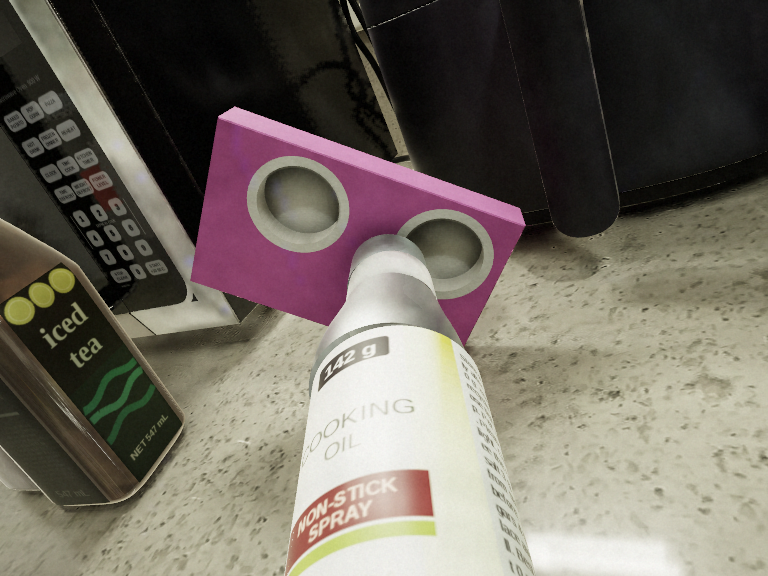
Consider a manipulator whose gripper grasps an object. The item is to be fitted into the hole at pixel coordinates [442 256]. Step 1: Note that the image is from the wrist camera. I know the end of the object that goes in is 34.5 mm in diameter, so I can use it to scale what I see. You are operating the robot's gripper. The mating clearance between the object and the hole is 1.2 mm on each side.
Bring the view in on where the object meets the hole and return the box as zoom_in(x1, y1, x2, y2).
zoom_in(230, 80, 570, 420)
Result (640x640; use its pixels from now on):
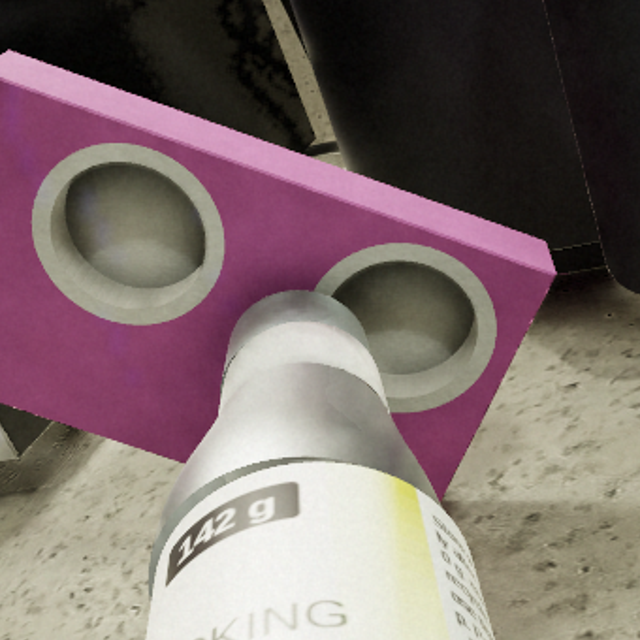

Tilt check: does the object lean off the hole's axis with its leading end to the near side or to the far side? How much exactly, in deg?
Far side, 1 degree

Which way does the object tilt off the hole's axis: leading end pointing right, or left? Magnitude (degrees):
Left, 7 degrees

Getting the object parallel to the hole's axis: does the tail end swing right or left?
Left

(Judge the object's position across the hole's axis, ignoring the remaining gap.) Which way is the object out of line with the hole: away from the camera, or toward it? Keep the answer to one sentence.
It is out of line away from the camera.

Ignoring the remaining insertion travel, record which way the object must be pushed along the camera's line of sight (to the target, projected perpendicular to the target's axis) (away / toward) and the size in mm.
Toward, 6.8 mm
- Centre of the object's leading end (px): (298, 350)
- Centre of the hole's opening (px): (399, 331)
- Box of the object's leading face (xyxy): [228, 288, 367, 409]
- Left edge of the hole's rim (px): (321, 323)
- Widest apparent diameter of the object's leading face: 139 px
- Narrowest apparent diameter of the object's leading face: 121 px
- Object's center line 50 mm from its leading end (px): (304, 463)
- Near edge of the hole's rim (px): (408, 259)
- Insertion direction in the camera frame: [0.10, -0.49, 0.87]
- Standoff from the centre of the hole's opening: 2.0 mm
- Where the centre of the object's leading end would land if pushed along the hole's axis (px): (298, 347)
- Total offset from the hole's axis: 24.6 mm
